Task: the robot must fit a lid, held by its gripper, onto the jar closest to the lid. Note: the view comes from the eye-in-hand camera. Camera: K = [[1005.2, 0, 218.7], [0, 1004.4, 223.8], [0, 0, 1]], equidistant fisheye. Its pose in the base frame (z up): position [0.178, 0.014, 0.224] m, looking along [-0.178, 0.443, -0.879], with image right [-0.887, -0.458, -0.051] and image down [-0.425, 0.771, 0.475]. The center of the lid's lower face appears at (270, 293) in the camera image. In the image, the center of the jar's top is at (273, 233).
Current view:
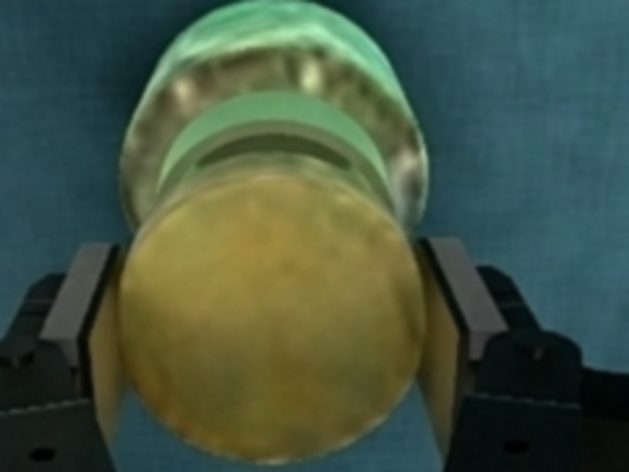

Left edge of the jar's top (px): (150, 231)
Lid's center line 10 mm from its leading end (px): (270, 317)
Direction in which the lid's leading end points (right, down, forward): [0.04, -0.31, 0.95]
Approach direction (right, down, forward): [0.05, -0.47, 0.88]
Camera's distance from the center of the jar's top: 17.2 cm
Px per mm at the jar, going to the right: 5.8
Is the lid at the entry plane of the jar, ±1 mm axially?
No
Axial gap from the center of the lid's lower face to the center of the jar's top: 13.9 mm
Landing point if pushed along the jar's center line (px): (270, 250)
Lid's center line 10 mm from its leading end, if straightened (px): (269, 328)
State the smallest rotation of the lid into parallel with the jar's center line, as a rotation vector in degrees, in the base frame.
[-10, -4, 0]
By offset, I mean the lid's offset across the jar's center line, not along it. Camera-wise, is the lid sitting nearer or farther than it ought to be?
farther
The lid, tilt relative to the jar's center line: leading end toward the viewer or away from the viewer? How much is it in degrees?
10° away
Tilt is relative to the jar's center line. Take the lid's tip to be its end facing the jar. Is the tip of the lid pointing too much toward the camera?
No
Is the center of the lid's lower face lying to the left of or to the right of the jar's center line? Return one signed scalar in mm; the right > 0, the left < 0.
-0.4
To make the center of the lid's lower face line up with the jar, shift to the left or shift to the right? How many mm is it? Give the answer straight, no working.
0.4 mm right
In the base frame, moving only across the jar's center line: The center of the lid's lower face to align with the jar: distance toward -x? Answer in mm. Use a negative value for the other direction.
-1.3
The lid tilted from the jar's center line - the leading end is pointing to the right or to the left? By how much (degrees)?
1° left
